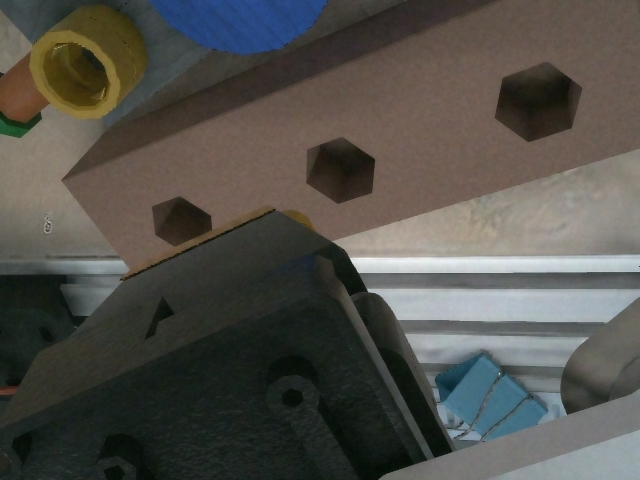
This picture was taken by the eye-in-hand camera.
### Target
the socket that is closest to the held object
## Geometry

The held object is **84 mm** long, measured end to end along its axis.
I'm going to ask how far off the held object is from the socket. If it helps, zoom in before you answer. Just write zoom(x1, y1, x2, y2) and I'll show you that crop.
zoom(240, 20, 470, 250)
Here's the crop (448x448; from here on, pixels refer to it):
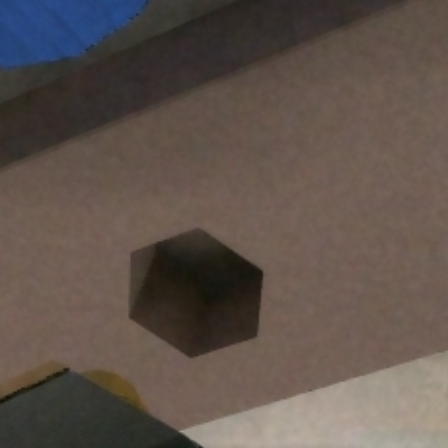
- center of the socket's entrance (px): (194, 295)
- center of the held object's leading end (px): (98, 407)
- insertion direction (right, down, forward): [0.20, -0.59, 0.78]
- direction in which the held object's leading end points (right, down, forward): [0.01, -0.43, 0.90]
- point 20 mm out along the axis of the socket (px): (174, 352)

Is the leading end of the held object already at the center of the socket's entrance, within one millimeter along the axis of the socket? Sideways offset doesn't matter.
no
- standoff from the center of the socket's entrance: 46 mm
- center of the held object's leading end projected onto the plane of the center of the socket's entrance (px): (155, 265)

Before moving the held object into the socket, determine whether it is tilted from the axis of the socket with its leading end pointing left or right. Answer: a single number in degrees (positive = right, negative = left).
-7.0

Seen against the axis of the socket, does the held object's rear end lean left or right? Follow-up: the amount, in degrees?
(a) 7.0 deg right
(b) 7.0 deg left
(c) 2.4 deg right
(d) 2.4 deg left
a

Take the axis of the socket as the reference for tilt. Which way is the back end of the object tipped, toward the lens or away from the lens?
Toward the lens

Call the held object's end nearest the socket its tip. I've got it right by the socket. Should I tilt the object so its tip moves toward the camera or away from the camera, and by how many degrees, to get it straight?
Tip toward the camera, 14.1°

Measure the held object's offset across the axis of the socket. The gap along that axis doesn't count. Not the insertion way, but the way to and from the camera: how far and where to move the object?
3 mm farther from the camera
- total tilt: 15.7 deg
